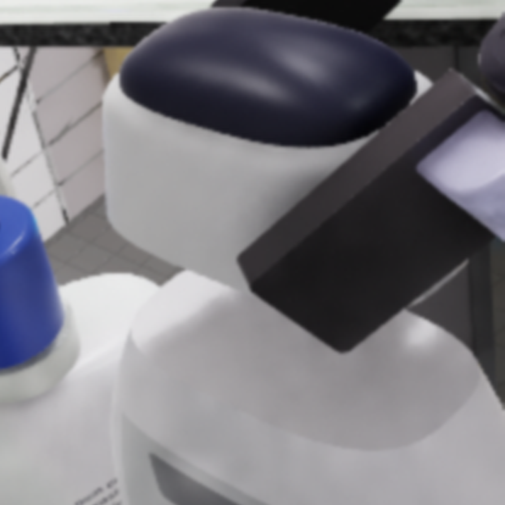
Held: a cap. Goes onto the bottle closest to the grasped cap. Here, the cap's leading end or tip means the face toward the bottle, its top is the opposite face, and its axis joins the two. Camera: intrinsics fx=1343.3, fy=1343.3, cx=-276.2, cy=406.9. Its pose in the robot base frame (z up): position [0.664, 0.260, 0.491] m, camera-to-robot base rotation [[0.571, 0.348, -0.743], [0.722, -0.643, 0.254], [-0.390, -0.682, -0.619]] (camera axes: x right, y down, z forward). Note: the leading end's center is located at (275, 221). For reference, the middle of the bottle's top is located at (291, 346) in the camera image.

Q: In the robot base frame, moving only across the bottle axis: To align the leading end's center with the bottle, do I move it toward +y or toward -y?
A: -y

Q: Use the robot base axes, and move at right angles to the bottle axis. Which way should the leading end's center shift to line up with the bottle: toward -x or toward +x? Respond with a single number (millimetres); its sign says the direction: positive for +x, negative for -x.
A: 0

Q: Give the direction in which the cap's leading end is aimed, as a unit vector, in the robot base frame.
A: [-0.01, -0.04, -1.00]

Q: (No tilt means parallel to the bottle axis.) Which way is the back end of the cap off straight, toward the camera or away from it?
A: Away from the camera, by 2°.

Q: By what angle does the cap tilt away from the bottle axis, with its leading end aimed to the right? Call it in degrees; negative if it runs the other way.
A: -2

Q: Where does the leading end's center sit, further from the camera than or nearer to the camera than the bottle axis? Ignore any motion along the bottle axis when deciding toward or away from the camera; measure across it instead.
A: further

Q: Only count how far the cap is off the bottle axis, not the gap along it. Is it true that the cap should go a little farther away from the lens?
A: No

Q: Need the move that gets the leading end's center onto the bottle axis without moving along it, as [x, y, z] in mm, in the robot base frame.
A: [0.4, -2.0, 0.0]

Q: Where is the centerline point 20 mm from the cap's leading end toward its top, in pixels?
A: (262, 117)

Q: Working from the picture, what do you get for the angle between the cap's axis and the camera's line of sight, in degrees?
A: 53

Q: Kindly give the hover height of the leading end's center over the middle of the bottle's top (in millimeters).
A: 26

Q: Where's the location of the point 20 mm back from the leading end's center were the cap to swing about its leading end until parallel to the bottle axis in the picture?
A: (258, 120)

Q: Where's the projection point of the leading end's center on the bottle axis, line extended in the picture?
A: (270, 229)

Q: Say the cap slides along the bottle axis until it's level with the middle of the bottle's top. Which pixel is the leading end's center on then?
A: (296, 338)
